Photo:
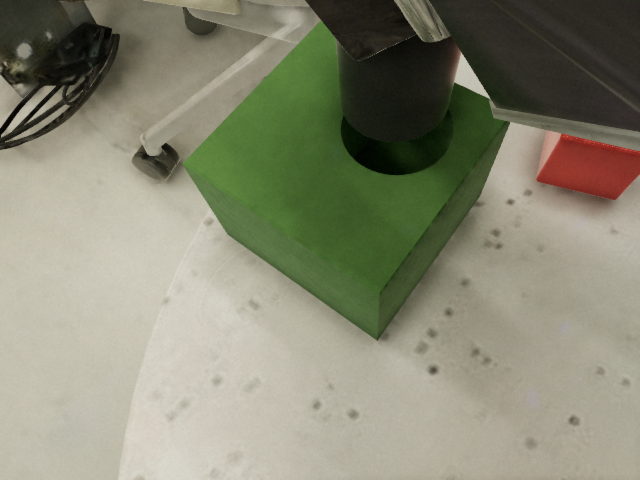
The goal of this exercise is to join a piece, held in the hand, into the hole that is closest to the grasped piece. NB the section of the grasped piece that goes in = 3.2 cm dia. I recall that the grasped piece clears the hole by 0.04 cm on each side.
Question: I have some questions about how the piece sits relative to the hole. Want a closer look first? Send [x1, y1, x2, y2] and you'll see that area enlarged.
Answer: [280, 40, 530, 290]
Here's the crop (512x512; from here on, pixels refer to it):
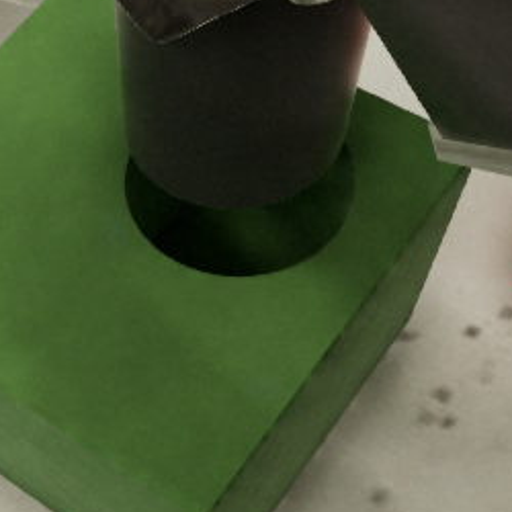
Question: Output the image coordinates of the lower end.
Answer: [233, 124]
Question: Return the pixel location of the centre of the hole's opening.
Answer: [238, 178]
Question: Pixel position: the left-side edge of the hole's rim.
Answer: [124, 174]
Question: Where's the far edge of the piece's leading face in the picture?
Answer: [238, 43]
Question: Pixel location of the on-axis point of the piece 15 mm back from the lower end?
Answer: [239, 44]
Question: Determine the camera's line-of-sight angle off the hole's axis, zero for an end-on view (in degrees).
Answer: 37 deg
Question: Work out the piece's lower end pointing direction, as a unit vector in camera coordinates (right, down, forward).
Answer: [0.08, 0.44, 0.90]
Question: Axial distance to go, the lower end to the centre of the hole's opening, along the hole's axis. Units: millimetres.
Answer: 3 mm
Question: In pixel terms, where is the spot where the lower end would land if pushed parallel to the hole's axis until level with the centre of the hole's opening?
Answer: [232, 138]
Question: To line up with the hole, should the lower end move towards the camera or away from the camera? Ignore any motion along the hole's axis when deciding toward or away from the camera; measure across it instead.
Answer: Towards
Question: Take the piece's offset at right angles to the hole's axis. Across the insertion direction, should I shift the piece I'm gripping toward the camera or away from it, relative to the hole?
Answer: I should shift it toward the camera.
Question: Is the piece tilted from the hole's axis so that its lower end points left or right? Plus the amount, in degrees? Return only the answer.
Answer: Left, 1 deg
